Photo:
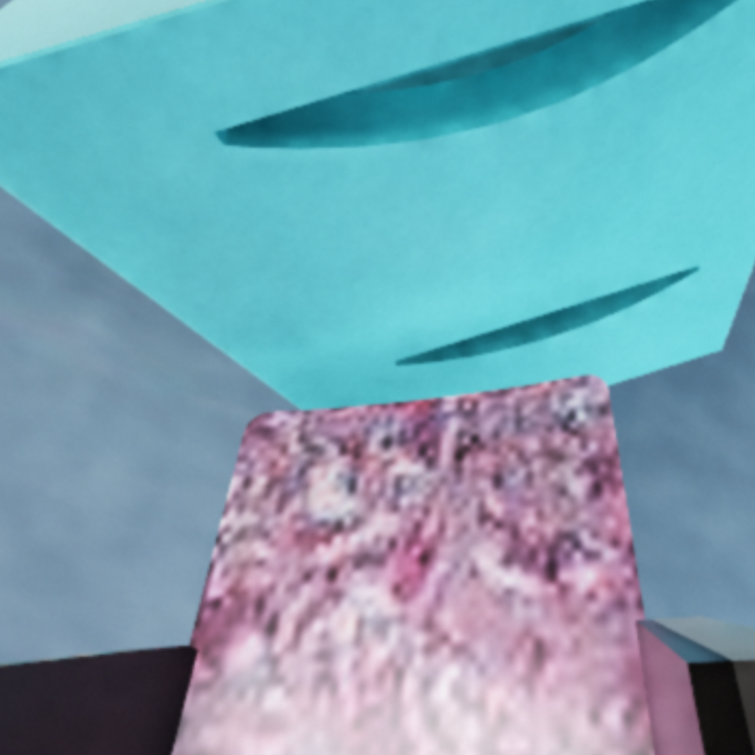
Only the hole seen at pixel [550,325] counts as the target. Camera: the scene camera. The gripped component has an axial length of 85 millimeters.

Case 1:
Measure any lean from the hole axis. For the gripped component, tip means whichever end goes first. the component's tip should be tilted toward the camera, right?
no
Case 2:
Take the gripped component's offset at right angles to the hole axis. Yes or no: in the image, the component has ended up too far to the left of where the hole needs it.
Yes
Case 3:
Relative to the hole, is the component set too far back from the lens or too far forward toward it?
Too far forward toward the lens, 8.8 mm.
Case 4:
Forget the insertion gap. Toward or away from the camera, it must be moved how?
Away from the camera
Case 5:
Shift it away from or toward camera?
Away
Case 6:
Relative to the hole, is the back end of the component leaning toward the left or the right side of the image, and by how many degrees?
Toward the left side, 12 degrees
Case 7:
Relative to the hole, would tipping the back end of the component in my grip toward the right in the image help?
Yes
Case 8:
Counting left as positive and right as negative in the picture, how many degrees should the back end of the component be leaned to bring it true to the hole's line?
-12°
